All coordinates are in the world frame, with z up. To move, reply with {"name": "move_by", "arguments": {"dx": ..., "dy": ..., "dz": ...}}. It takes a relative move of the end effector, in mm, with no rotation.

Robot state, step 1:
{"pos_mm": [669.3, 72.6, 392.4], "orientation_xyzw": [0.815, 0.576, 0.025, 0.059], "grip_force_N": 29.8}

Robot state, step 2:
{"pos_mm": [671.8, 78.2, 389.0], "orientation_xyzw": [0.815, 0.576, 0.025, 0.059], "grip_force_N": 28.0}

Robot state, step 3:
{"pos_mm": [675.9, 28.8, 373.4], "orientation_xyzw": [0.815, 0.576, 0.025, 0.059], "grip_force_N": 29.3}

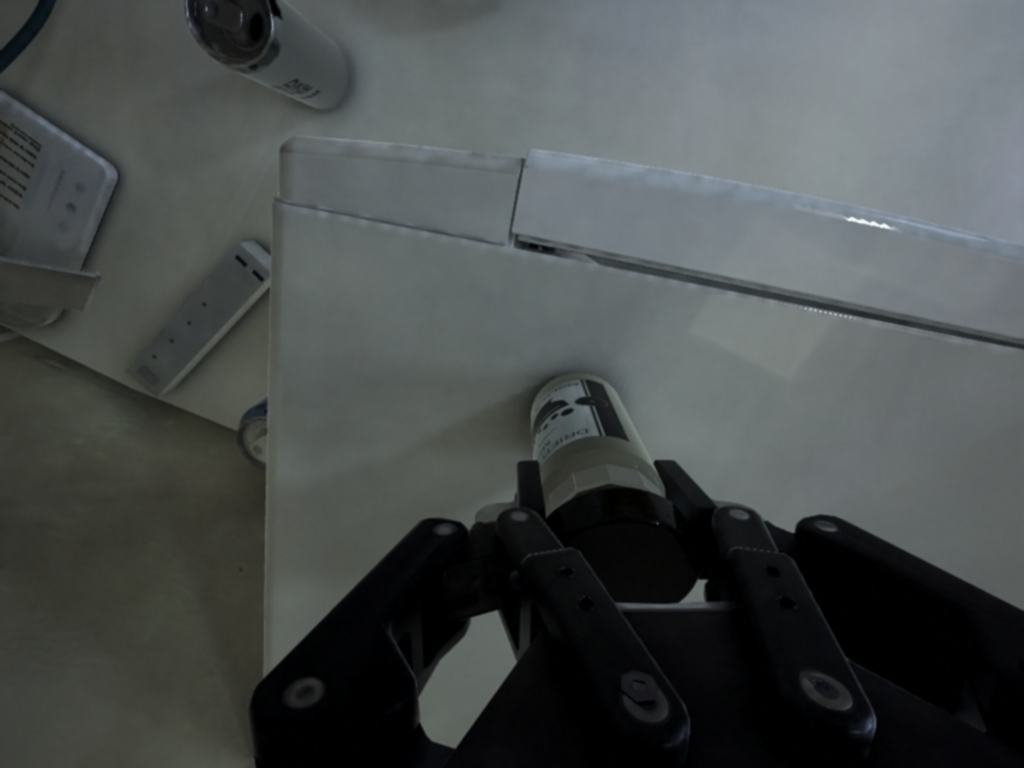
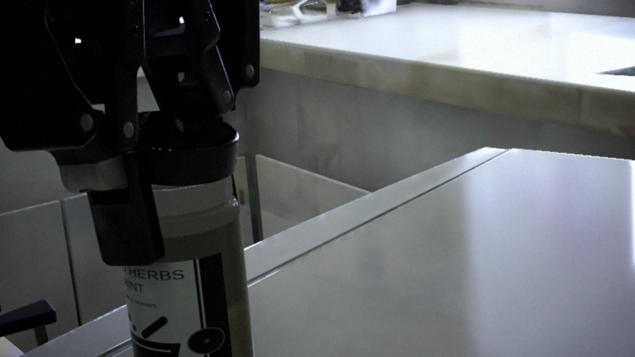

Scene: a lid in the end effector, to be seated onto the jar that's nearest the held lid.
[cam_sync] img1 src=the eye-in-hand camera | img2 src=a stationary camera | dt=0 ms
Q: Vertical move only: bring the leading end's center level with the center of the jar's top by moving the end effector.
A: {"name": "move_by", "arguments": {"dx": 0.0, "dy": 0.0, "dz": -4.2}}

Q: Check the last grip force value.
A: 29.3 N

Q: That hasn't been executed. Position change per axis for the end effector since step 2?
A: [4.1, -49.4, -15.6]
